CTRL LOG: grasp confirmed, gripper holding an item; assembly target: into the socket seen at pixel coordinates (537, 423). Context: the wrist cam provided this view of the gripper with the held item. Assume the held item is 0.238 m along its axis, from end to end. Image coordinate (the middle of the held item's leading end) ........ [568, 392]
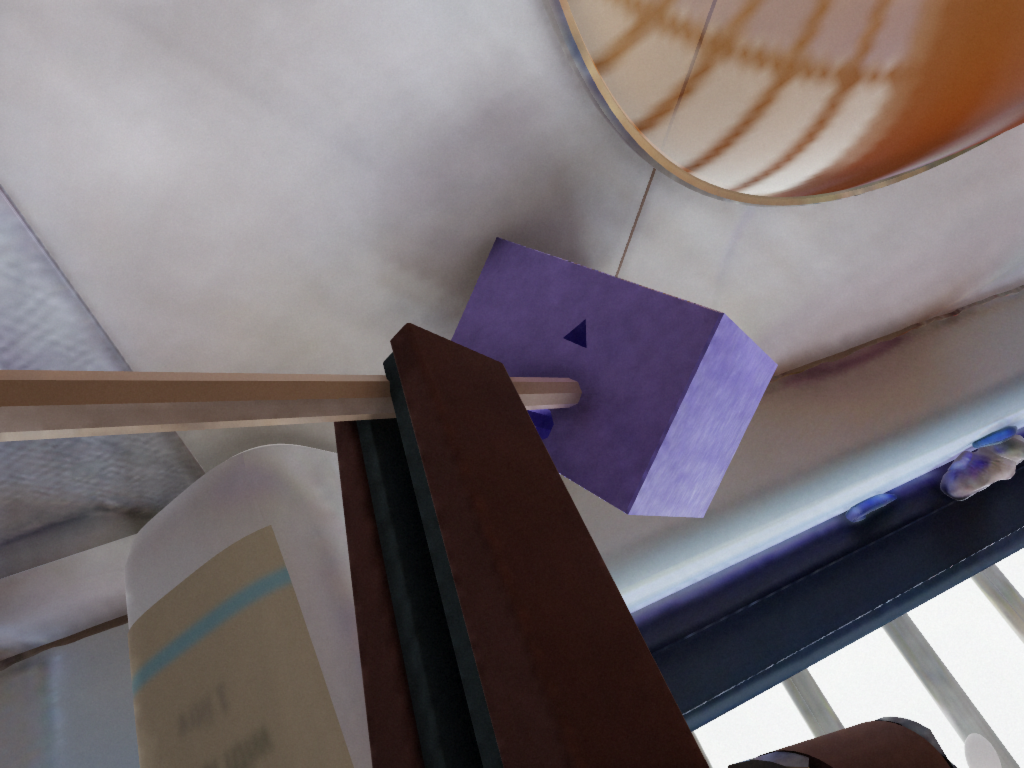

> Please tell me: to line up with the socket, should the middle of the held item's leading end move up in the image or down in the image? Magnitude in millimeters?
Down, 9.0 mm

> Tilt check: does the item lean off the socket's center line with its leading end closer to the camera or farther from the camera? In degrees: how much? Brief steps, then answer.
If it were straight, the item would be seen about 31° from end-on
It's seen about 27° from end-on
Its rear end leans 31 - 27 = 4° closer to the camera, so its leading end points farther from the camera
=> Farther, 4 degrees

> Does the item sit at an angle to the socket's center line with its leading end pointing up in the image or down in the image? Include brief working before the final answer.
Leading end at [568, 392]
50 mm back along its center line: [426, 395]
If it were straight, that would be at [419, 339]
The difference has a component of 52.2 px down in the image
At about 6.19 px/mm, that's 52.2 / 6.19 = 8.4 mm
Its rear end leans asin(8.4 / 50) = 10° that way, so its leading end points up in the image
=> Up

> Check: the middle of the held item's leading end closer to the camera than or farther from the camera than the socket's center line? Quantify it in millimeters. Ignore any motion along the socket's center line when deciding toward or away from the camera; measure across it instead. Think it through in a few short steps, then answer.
Leading end at [568, 392], socket at [537, 423]
Gap along the axis ≈ 3.5 mm
Pushed straight in, it lands at [575, 395]
Its miss has a component of 28.5 px closer to the camera
Scale that way ≈ 3.62 px/mm
Offset = 28.5 / 3.62 = 7.9 mm
=> Closer, 7.9 mm

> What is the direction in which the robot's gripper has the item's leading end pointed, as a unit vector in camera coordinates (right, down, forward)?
[0.53, 0.00, 0.85]
